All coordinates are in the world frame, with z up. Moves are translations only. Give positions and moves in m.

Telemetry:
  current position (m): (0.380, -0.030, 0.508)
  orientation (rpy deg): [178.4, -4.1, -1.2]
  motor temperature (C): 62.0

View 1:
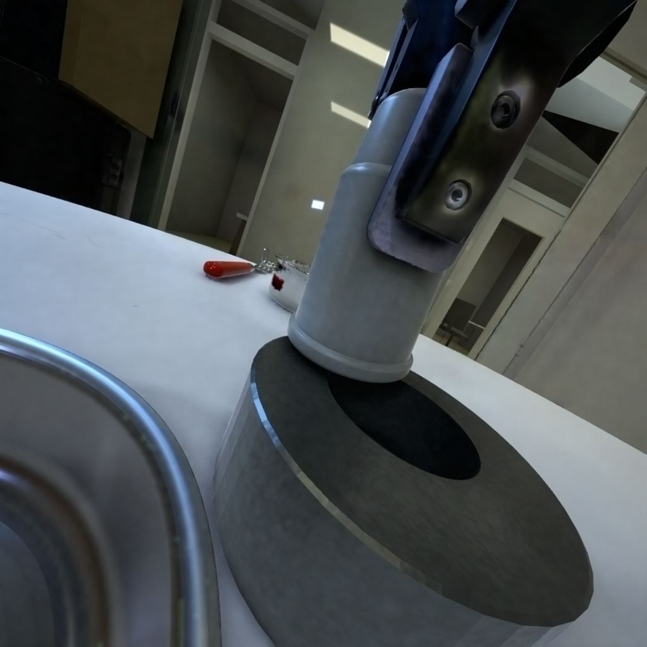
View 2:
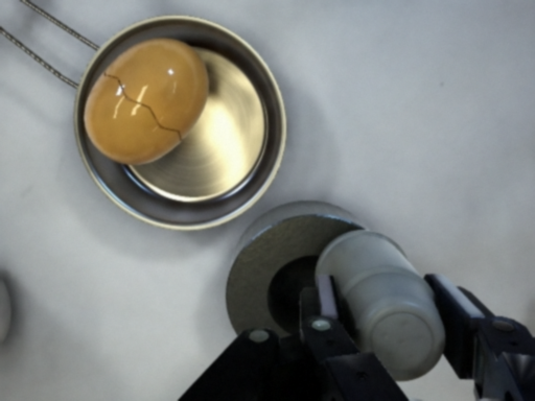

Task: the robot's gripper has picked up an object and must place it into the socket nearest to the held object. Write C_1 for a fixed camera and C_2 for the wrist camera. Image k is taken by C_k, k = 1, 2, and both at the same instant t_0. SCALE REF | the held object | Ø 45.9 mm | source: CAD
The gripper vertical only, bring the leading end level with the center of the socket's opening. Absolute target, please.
(0.380, -0.030, 0.503)
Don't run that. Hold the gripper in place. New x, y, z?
(0.380, -0.030, 0.508)
